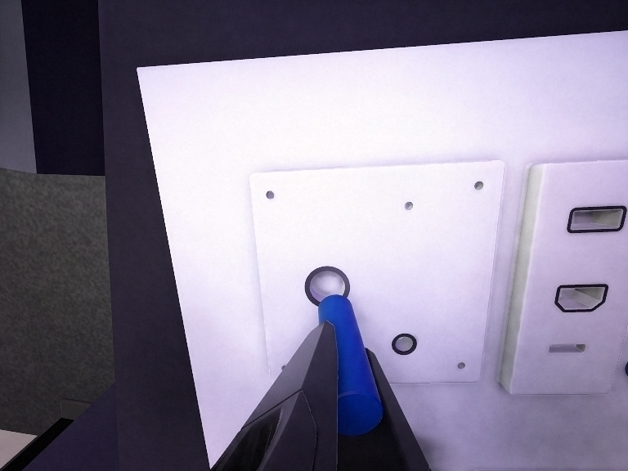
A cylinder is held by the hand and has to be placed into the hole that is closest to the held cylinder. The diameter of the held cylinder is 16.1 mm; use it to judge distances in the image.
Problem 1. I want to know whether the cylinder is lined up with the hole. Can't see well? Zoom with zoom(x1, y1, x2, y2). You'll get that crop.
zoom(260, 270, 460, 470)
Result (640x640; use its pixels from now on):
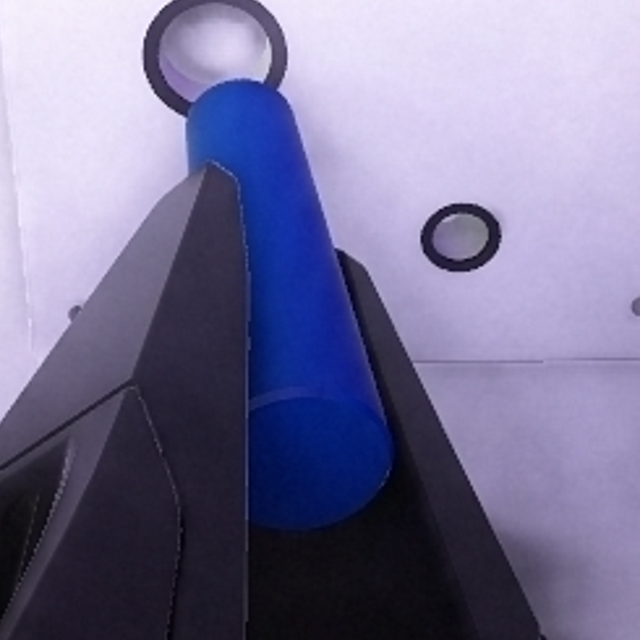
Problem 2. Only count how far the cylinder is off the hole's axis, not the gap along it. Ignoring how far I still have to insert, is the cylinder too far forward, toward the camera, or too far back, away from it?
It's too far back.
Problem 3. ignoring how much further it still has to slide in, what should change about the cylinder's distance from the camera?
make it closer
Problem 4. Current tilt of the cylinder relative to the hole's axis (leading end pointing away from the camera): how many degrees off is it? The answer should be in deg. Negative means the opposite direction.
-4
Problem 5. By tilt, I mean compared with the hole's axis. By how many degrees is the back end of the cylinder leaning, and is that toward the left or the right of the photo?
3°, toward the right.
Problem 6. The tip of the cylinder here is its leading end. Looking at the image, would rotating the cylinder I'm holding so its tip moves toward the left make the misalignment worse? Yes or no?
Yes
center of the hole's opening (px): (214, 56)
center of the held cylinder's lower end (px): (240, 125)
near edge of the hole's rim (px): (210, 3)
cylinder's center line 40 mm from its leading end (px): (282, 369)
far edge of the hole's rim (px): (218, 109)
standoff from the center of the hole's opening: 5.2 mm
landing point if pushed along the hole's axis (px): (238, 108)
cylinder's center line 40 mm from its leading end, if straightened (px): (260, 343)
